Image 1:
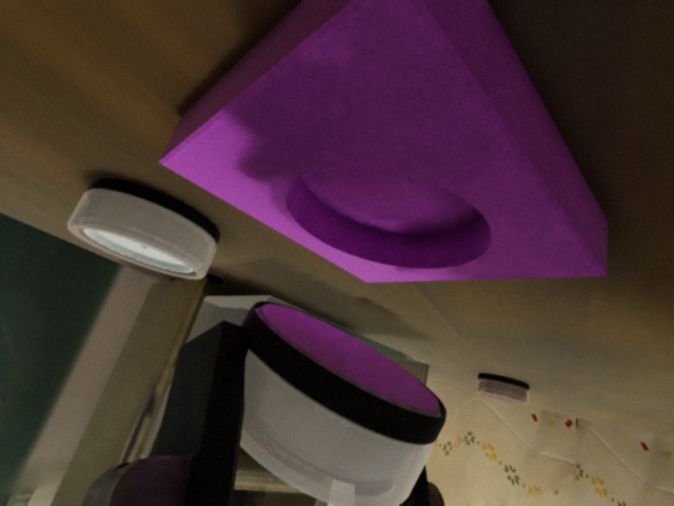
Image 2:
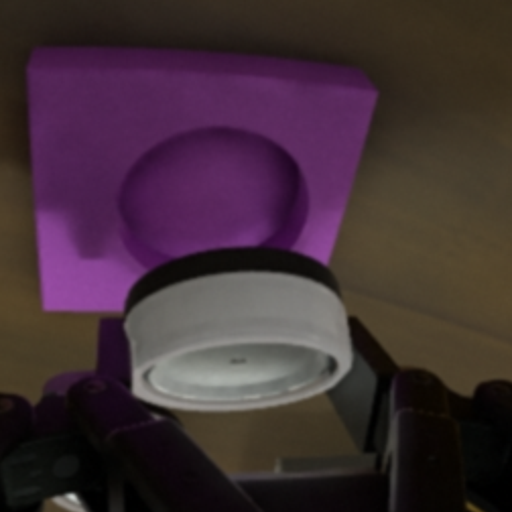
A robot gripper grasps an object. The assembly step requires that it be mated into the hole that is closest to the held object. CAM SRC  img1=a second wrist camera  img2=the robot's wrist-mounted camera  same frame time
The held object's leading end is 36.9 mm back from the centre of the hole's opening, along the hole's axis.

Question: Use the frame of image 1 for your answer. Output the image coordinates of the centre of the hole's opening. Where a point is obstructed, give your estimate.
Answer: (382, 228)
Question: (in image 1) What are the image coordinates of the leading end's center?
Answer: (349, 350)
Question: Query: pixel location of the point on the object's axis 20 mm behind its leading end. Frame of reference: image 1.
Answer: (314, 416)
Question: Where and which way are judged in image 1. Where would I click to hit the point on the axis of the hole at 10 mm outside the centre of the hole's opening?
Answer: (375, 258)
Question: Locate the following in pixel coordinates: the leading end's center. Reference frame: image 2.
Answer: (232, 299)
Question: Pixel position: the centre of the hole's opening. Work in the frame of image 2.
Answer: (213, 213)
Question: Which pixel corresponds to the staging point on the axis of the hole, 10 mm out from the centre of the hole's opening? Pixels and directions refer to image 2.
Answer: (217, 232)
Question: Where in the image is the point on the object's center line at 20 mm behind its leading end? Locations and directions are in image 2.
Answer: (238, 369)
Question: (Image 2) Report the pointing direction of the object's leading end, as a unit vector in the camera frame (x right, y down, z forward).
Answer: [-0.03, -0.94, 0.33]
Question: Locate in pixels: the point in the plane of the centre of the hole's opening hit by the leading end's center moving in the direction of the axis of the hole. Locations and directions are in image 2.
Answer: (216, 219)
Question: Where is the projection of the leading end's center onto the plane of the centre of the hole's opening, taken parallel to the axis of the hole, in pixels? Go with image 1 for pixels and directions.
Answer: (379, 231)
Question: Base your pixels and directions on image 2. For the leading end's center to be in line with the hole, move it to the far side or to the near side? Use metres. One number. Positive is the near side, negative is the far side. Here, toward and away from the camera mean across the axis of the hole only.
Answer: +0.0027
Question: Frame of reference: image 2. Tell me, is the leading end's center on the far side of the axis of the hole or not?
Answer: Yes
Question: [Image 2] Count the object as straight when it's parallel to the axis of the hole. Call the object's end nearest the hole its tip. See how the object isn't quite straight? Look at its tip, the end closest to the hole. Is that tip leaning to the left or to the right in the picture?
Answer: Right
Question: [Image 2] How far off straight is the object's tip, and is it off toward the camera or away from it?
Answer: 21°, toward the camera
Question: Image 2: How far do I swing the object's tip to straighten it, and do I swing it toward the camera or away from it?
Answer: 21°, away from the camera
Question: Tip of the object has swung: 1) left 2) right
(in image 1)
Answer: 2
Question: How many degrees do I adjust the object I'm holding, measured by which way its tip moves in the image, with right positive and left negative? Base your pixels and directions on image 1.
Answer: -14°
